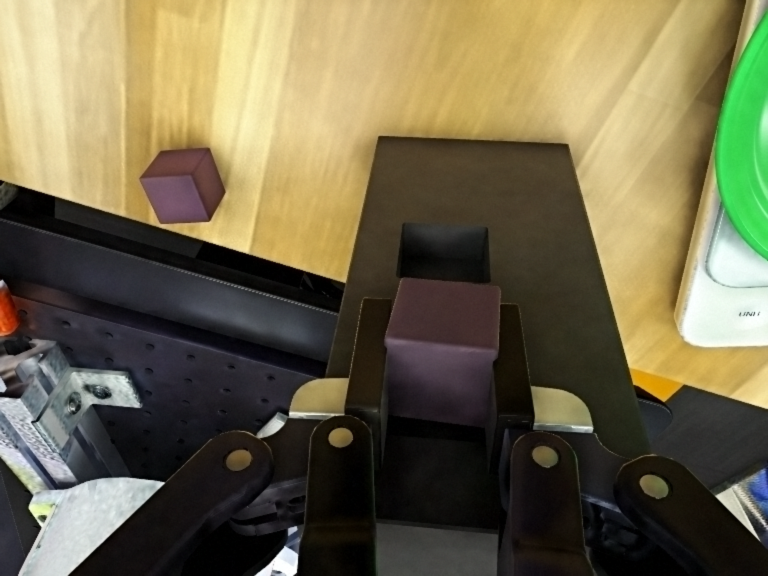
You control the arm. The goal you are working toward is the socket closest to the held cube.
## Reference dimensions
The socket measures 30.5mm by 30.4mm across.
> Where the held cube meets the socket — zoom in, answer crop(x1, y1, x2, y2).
crop(320, 280, 530, 490)
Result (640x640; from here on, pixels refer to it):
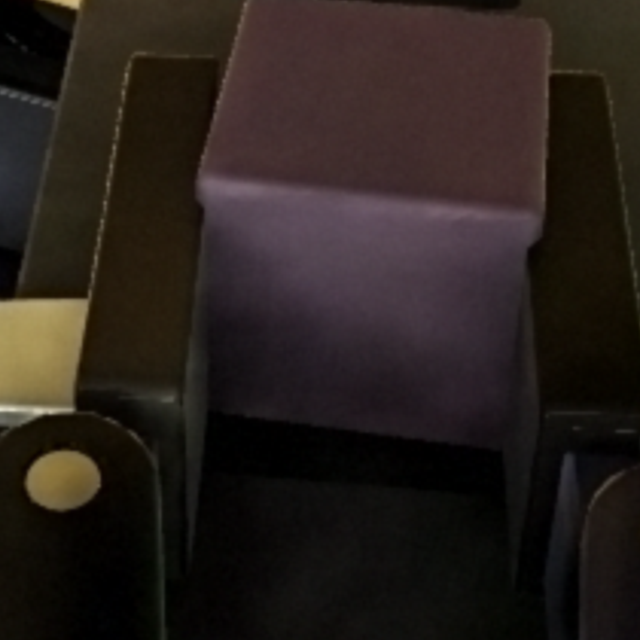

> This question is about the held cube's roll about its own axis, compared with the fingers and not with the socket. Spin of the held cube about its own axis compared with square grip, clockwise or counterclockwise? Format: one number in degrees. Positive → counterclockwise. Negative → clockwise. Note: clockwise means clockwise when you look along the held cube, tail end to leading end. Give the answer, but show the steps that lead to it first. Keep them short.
Across its leading end, its midline runs from (222, 306) to (516, 343)
Square in the fingers, that would run from (220, 317) to (515, 332)
So it's rolled about 6° clockwise
Final answer: -6

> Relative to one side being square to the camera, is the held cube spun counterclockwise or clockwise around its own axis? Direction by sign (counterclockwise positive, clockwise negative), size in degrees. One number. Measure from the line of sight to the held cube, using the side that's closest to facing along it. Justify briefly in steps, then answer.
Across its leading end, its midline runs from (222, 306) to (516, 343)
Square to the camera, that would run from (221, 311) to (516, 337)
So it's rolled about 3° clockwise
Final answer: -3

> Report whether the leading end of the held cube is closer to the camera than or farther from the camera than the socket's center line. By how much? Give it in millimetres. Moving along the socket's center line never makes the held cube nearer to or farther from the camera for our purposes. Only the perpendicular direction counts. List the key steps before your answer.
Leading end at (367, 324), socket at (361, 334)
Gap along the axis ≈ 1.8 mm
Pushed straight in, it lands at (366, 337)
Its miss has a component of 3.0 px closer to the camera
Scale that way ≈ 9.2 px/mm
Offset = 3.0 / 9.2 = 0.3 mm
Final answer: Closer, 0.3 mm

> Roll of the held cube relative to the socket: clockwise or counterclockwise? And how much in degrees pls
Clockwise, 5 degrees

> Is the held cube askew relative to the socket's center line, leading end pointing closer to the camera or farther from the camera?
Closer

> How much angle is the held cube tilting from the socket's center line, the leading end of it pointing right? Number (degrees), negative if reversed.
1

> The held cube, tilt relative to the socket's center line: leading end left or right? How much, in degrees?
Right, 1 degree
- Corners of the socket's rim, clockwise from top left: (204, 192), (531, 215), (546, 500), (168, 468)
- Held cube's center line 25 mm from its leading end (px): (383, 96)
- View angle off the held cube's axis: 45 degrees
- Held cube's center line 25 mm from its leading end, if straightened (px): (386, 121)
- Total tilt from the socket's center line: 7 degrees
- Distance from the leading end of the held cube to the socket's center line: 0.5 mm
